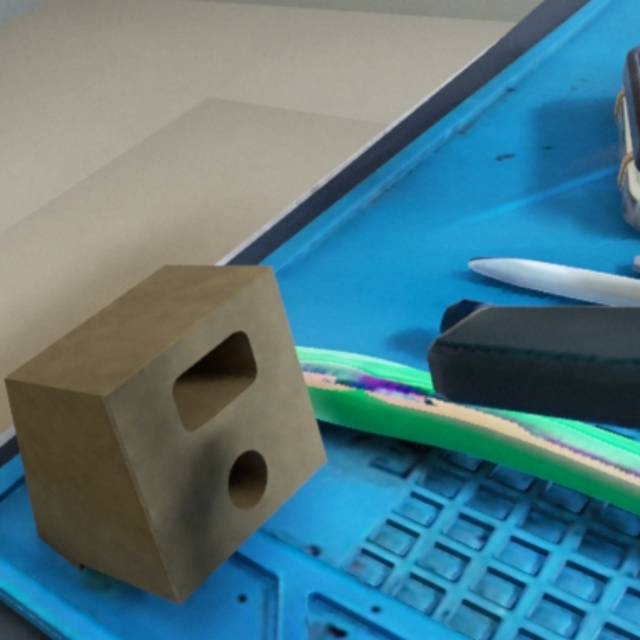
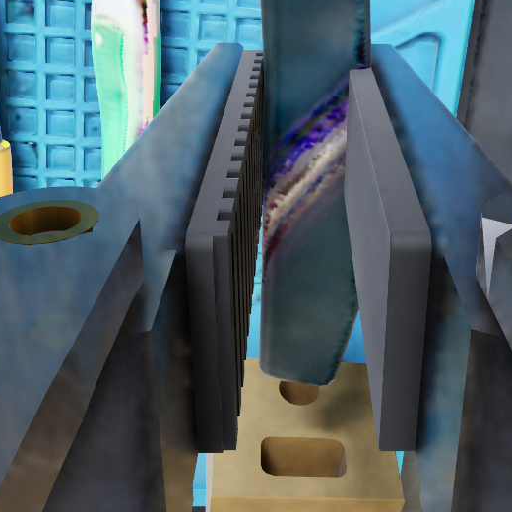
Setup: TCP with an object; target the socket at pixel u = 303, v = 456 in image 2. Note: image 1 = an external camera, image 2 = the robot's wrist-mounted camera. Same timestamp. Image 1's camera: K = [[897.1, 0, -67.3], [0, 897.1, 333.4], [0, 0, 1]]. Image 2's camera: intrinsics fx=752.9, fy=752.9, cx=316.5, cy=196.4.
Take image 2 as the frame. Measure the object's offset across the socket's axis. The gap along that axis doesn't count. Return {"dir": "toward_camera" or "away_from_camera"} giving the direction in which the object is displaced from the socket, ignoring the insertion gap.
{"dir": "toward_camera"}

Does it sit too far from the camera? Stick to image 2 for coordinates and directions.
No.

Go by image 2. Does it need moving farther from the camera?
Yes.

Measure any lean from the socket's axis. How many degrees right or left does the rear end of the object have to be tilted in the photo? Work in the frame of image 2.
8° right.

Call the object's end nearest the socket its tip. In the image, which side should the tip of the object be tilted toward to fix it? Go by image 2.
Left

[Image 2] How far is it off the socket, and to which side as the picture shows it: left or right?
2.9 mm to the left

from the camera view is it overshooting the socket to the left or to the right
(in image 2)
to the left

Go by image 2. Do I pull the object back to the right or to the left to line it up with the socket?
right

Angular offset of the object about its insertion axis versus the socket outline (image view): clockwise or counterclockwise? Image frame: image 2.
clockwise

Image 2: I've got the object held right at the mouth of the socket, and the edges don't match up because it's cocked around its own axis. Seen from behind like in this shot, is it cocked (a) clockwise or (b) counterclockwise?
a
